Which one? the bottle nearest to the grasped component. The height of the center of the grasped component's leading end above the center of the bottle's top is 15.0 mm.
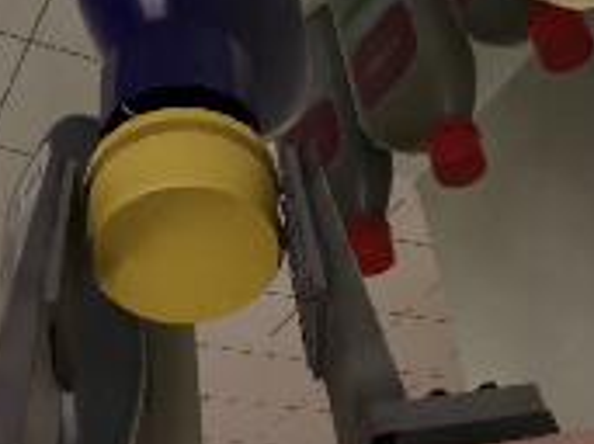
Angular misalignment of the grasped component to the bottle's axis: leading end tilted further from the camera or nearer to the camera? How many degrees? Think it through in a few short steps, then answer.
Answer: If it were straight, the grasped component would be seen about 52° from end-on
It's seen about 38° from end-on
Its tail end leans 52 - 38 = 14° nearer to the camera, so its leading end points further from the camera
So: further, 14°
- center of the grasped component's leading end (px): (182, 189)
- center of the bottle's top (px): (180, 140)
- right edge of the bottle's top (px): (260, 135)
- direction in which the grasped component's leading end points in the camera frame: [-0.09, -0.47, 0.88]
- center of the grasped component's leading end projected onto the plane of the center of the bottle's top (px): (179, 140)
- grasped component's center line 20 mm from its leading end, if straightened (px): (186, 259)
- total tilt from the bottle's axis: 14°
